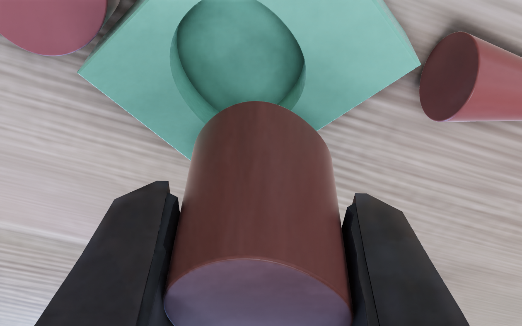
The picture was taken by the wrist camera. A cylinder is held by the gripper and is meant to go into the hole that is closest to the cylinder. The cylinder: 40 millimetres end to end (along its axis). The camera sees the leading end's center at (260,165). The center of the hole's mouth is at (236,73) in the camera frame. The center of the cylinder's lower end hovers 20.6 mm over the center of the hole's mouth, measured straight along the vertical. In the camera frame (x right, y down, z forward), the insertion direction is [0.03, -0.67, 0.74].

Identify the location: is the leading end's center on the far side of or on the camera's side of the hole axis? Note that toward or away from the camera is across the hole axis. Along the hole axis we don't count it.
far side
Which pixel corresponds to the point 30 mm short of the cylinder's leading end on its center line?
(254,272)
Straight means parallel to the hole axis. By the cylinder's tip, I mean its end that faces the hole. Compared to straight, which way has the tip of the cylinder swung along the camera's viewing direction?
Toward the camera
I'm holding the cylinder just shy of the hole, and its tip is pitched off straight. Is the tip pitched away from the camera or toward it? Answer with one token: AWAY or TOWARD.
TOWARD
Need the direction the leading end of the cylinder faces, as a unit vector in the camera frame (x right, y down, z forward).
[0.04, -0.71, 0.70]
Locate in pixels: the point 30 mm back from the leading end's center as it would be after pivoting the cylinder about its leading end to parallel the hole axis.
(255,267)
